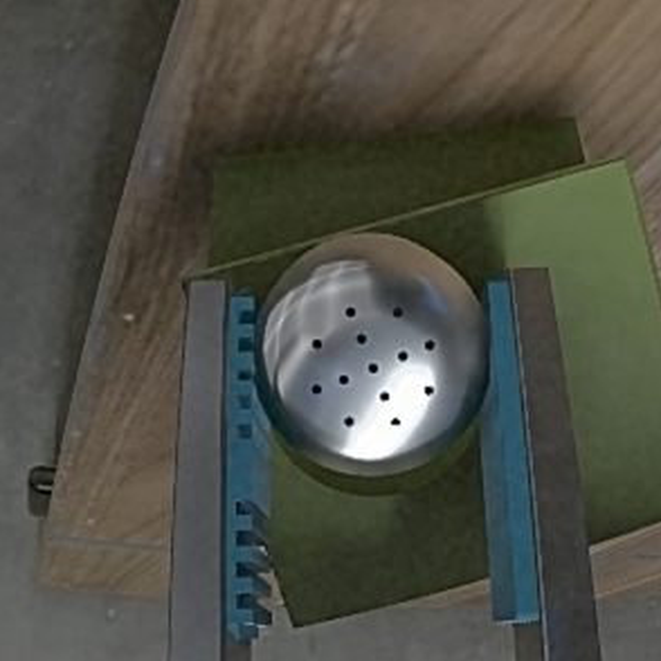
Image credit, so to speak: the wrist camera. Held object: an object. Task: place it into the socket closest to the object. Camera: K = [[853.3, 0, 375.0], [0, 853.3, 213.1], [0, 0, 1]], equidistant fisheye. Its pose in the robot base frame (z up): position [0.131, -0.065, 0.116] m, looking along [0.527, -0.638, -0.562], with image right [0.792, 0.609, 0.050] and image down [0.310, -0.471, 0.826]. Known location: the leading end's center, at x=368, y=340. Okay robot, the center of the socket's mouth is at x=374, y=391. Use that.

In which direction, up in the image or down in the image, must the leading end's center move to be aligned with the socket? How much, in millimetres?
Down, 10.7 mm
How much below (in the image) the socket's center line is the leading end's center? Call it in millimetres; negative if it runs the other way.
-10.7
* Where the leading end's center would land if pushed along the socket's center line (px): x=367, y=329
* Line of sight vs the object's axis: 9.8°
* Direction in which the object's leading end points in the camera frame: [-0.03, -0.02, 1.00]
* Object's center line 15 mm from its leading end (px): x=371, y=358
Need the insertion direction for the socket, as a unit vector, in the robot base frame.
[0.50, -0.65, -0.57]
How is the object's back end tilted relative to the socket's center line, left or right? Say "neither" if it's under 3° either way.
neither
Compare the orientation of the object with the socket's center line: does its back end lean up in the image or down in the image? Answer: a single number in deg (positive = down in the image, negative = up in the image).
0.7
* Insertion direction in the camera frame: [-0.03, -0.01, 1.00]
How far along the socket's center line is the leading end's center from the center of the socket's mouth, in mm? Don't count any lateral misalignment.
Can't tell exactly when looking along the axis: probably 0 to 15 mm. A look from the side would help.
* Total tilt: 0.8°
